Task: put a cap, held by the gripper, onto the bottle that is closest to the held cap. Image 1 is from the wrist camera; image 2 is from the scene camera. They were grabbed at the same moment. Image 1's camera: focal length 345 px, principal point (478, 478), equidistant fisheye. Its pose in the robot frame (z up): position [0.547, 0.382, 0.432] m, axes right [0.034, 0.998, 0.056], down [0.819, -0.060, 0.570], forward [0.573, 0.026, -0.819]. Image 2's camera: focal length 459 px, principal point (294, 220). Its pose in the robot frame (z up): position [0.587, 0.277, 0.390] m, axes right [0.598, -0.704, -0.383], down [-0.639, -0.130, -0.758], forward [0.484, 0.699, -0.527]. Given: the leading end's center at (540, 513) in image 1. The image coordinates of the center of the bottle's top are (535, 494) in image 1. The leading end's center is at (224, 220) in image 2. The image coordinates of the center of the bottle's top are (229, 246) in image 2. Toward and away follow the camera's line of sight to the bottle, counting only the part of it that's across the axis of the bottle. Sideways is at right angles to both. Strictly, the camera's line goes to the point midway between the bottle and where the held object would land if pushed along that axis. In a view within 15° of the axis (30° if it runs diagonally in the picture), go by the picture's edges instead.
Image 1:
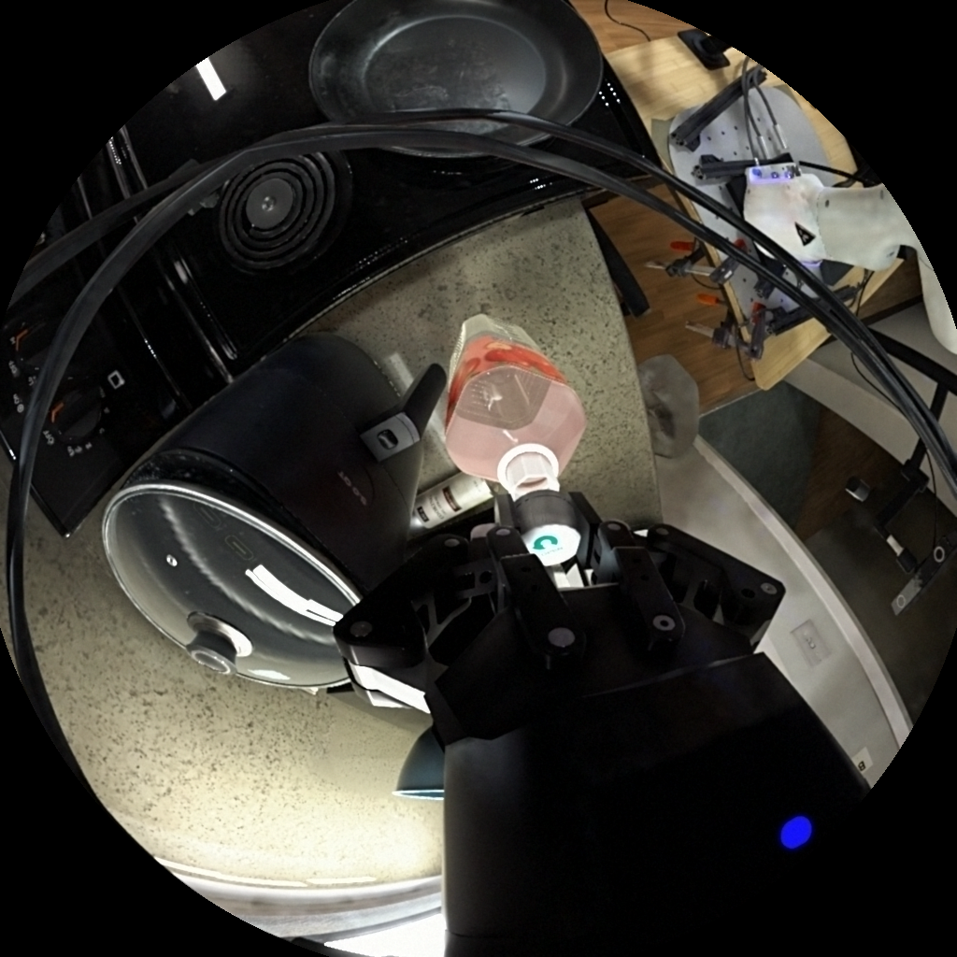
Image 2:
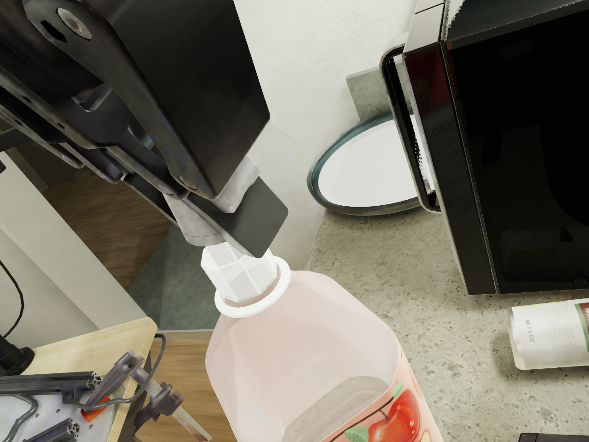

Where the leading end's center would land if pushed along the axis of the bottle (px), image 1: (537, 501)
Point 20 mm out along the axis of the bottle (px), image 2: (203, 205)
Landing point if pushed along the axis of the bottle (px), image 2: (235, 237)

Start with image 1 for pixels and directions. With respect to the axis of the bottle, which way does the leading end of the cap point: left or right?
Right

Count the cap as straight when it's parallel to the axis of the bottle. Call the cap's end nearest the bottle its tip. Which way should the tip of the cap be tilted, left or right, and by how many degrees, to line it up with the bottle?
Left, 4.1 degrees
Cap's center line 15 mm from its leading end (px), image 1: (545, 537)

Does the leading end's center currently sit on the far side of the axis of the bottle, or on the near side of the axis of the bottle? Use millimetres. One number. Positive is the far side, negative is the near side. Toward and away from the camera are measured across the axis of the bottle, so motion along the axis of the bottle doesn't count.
4.7

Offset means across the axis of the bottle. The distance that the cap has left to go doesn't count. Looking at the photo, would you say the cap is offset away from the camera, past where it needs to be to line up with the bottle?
Yes

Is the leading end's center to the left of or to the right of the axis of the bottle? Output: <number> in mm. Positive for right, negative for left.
0.0
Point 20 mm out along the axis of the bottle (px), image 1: (543, 521)

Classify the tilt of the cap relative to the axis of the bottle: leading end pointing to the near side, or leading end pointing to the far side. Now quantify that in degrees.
4.4° to the near side

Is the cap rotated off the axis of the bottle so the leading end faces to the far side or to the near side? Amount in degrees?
4.4° to the near side
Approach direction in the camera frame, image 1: [-0.06, -0.57, 0.82]

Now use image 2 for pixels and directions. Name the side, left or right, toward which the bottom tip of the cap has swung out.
left

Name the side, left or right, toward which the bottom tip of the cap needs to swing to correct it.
right
